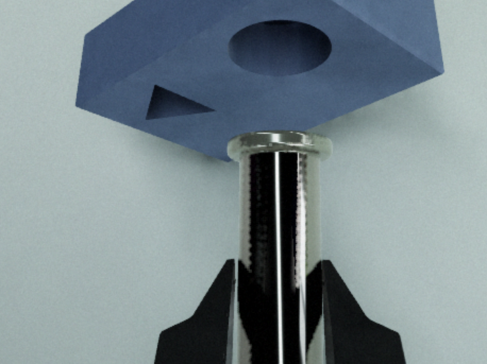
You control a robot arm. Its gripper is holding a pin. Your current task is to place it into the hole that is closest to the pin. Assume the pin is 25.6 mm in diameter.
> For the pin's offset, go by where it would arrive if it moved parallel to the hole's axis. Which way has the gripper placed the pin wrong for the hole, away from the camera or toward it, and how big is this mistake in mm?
Away from the camera, 1.8 mm.

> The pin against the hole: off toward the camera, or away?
away

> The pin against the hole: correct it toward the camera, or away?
toward the camera

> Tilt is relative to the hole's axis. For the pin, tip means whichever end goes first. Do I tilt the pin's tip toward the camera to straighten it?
No.

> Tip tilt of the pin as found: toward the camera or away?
As found, the tip is tilted 12.4° toward the camera.
